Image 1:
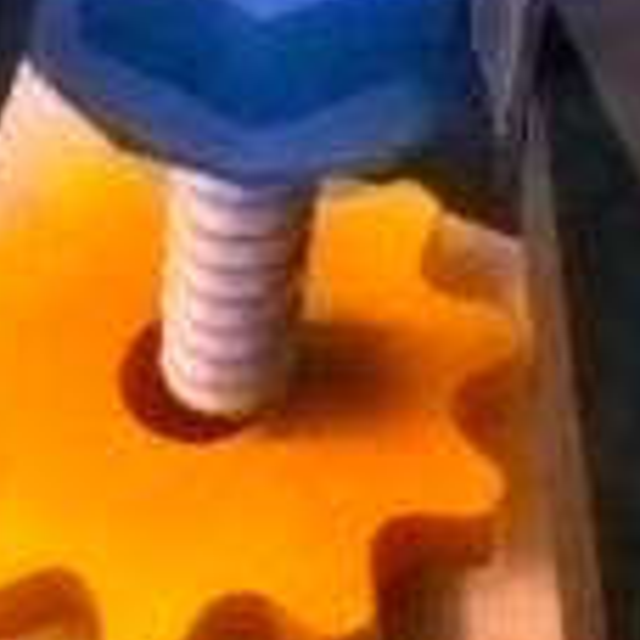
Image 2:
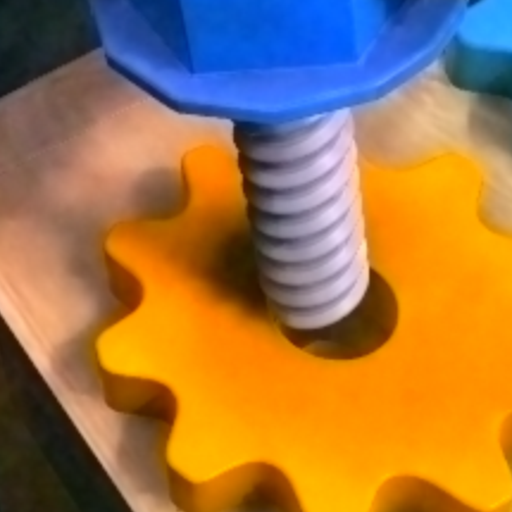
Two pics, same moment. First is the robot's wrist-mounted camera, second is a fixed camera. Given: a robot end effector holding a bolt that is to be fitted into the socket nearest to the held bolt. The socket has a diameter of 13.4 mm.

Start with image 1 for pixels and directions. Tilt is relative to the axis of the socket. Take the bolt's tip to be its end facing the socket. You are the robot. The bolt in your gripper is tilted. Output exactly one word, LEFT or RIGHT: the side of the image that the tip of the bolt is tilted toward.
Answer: LEFT

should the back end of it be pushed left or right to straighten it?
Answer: left

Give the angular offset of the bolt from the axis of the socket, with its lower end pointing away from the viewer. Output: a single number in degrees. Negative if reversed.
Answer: +1

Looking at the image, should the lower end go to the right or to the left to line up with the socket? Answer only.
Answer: Left

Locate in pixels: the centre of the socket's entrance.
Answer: (200, 373)

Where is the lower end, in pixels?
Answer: (228, 363)

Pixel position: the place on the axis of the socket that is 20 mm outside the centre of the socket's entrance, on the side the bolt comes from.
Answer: (179, 230)

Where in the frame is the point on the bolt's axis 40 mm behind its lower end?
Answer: (257, 48)

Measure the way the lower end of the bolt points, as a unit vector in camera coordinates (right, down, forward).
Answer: [-0.07, 0.59, 0.80]

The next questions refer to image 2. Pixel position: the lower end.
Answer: (312, 294)

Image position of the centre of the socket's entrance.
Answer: (333, 306)

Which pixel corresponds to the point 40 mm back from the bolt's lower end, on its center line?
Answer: (276, 44)

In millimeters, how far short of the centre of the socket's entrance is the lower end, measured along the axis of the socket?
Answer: 1.0 mm

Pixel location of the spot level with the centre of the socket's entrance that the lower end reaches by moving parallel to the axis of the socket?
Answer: (312, 299)

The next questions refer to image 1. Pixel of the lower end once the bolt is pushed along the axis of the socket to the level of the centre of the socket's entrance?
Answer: (229, 369)

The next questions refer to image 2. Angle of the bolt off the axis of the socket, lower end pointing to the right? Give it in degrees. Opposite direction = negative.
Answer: +6

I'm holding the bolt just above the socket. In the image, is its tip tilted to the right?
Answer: Yes
